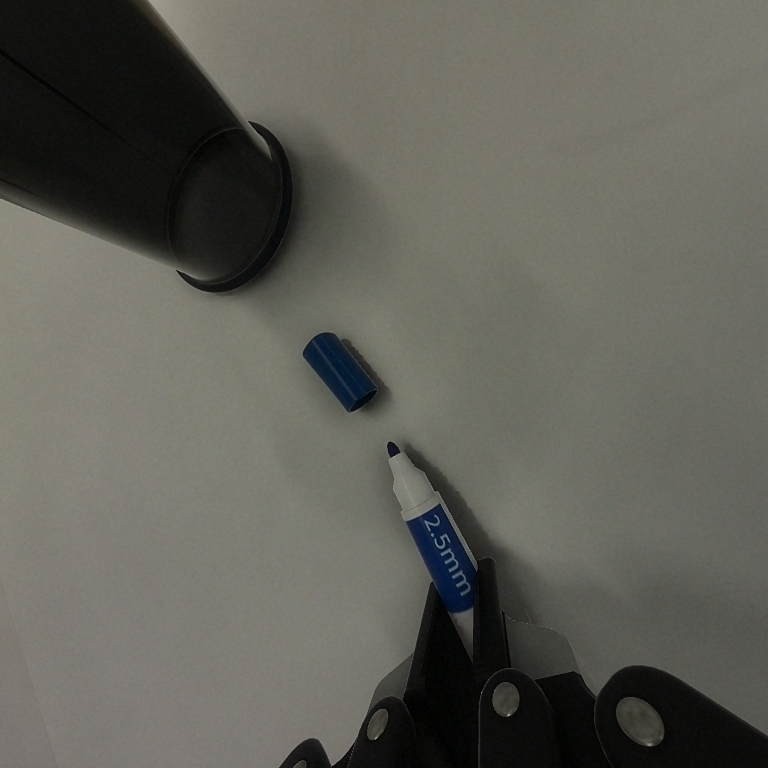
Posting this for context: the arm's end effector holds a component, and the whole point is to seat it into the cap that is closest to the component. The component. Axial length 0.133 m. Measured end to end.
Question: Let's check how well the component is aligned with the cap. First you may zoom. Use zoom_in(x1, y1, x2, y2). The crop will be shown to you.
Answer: zoom_in(300, 340, 470, 510)
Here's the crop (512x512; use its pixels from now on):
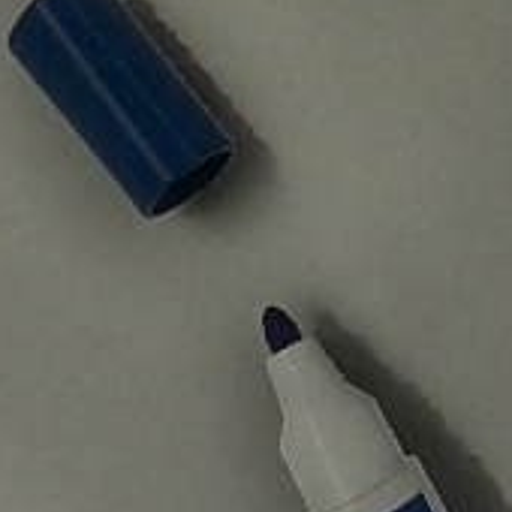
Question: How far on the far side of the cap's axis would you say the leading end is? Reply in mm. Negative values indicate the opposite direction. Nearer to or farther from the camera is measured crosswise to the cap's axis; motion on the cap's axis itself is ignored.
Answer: -0.5
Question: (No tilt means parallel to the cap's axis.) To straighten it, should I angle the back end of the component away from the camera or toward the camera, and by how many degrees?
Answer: Away from the camera, 7 degrees
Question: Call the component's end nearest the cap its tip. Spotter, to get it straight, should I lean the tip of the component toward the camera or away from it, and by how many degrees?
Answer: Toward the camera, 7°
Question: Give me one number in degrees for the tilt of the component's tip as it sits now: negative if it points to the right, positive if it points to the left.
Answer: -11°
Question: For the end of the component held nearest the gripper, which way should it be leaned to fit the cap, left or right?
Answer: right
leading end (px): (267, 306)
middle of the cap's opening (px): (191, 183)
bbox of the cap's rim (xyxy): [151, 150, 230, 214]
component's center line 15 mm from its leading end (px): (323, 415)
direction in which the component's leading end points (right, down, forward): [-0.45, -0.83, 0.34]
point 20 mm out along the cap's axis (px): (283, 298)
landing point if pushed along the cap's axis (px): (178, 192)
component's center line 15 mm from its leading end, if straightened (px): (342, 400)
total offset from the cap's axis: 2.3 mm
